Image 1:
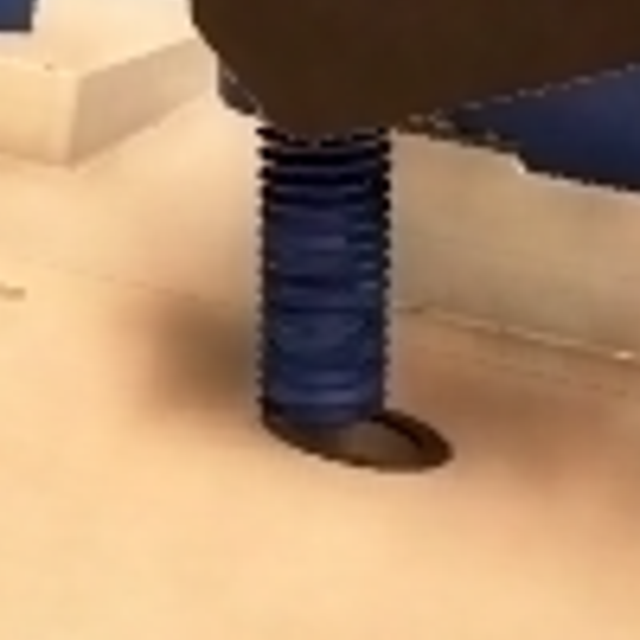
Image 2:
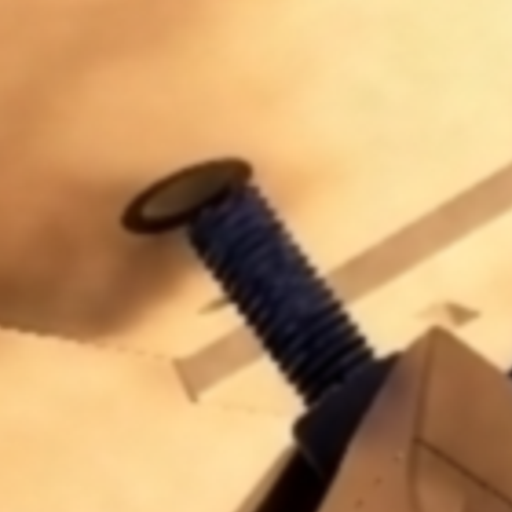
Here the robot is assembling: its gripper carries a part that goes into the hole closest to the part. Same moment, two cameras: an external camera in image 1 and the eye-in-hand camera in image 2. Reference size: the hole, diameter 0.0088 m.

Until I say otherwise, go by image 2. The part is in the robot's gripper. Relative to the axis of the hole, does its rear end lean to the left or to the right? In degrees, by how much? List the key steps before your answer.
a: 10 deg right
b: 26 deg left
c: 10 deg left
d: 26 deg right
Leading end at [220, 210]
20 mm back along its center line: [347, 391]
If it were straight, that would be at [311, 407]
The difference has a component of 39.4 px to the right
At about 11.48 px/mm, that's 39.4 / 11.48 = 3.4 mm
Its rear end leans asin(3.4 / 20) = 10° that way, so its leading end points to the left
=> a
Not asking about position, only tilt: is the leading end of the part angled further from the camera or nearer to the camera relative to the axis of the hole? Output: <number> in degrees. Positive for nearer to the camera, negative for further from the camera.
6
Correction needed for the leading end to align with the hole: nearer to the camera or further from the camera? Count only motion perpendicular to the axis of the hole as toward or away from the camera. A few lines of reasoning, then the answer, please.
Image 2: leading end at [220, 210], hole at [187, 197]
Image 1: leading end at [322, 403], hole at [355, 431]
Let g be the gap along the axis, d the offset away from image 2's camera, and s the offset to the right in image 2
s ≈ 2.2 mm
In image 2 it looks 2.3 mm out along the axis: 0.93 g + 0.37 d = 2.3
In image 1 it looks -2.4 mm across the axis (right is positive): -0.92 d - 0.38 s = -2.4
Solving: g = 1.8 mm, d = 1.7 mm
=> Nearer
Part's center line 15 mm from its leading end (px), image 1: [326, 179]
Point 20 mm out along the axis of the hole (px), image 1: [417, 132]
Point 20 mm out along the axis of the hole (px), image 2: [277, 394]
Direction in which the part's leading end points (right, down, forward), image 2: [-0.57, -0.80, 0.16]
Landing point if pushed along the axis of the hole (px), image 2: [212, 193]
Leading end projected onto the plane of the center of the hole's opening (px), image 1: [317, 430]
